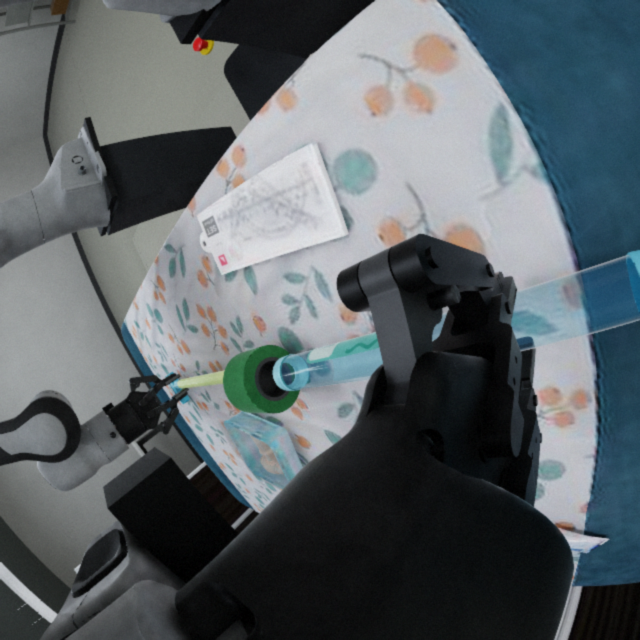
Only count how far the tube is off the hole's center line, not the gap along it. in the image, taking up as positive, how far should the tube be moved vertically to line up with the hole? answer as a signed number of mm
-2.9 mm

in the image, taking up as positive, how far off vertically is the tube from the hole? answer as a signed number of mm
+2.9 mm

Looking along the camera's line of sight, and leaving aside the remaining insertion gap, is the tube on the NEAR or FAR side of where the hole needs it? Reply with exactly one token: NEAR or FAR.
NEAR

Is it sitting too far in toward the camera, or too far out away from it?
Too far in toward the camera
